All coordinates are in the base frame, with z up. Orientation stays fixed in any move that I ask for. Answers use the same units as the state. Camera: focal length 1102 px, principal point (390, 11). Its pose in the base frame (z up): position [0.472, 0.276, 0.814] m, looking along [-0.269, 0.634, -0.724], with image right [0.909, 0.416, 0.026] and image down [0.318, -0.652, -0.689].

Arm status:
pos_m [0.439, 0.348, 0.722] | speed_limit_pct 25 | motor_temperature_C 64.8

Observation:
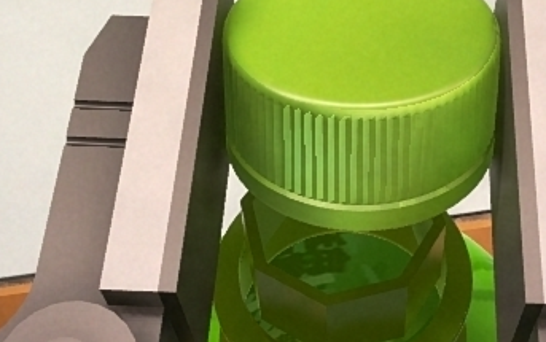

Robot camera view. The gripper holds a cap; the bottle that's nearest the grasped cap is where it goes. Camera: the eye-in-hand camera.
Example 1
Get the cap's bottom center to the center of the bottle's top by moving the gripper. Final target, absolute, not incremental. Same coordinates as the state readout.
[0.438, 0.345, 0.710]

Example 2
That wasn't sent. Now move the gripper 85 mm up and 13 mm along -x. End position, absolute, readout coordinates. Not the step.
[0.426, 0.348, 0.807]

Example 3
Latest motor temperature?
64.8 C
